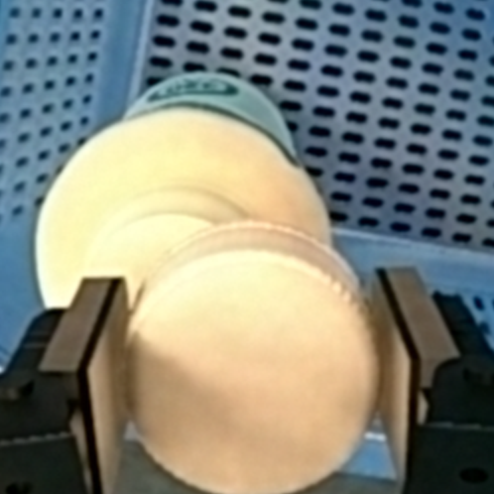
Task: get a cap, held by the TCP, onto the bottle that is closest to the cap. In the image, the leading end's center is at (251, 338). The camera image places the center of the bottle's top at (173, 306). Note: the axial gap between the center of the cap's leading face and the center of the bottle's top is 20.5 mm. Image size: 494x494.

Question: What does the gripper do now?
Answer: Swing the cap's back end 2° away from the camera, pivoting on its leading end. Move the cap 14 mm left and 3 mm away from the camera. Then guide it straight on.
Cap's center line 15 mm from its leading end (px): (251, 370)
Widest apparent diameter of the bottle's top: 187 px
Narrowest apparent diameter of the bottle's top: 174 px
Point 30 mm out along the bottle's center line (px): (160, 368)
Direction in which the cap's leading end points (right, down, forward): [-0.03, -0.20, 0.98]
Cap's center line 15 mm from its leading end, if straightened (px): (252, 373)
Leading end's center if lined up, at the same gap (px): (165, 346)
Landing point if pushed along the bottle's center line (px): (249, 298)
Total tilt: 2°
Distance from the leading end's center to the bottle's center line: 14 mm
